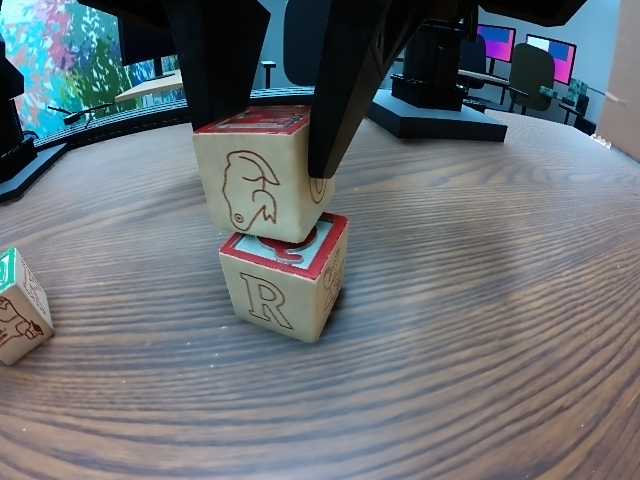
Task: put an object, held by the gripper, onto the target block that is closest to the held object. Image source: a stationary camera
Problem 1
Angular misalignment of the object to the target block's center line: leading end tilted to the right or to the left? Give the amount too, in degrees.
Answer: 3° right
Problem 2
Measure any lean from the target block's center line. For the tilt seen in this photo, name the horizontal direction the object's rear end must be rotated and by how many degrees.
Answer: Right, 3°
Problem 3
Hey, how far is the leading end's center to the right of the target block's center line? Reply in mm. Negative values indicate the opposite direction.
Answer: -3
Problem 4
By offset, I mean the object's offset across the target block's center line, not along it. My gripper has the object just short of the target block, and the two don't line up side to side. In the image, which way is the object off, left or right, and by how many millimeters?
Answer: Left, 3 mm
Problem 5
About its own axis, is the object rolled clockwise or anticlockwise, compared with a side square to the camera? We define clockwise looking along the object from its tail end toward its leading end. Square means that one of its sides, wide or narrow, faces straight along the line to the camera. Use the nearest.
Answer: Clockwise
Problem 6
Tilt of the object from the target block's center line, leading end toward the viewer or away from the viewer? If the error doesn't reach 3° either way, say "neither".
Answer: neither
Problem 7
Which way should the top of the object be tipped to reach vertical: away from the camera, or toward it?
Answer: toward
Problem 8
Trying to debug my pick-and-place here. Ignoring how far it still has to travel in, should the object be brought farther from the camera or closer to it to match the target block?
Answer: Closer
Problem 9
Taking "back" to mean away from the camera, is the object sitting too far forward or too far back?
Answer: too far back
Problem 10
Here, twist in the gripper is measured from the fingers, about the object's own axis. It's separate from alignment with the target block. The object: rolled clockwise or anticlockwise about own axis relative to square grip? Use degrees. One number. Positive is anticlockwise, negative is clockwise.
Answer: -1
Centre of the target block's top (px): (286, 232)
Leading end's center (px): (276, 209)
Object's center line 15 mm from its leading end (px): (270, 165)
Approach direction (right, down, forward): [-0.02, 0.78, 0.62]
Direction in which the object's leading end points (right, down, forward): [0.04, 0.80, 0.60]
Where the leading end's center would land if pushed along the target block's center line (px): (277, 212)
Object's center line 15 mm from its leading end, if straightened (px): (273, 165)
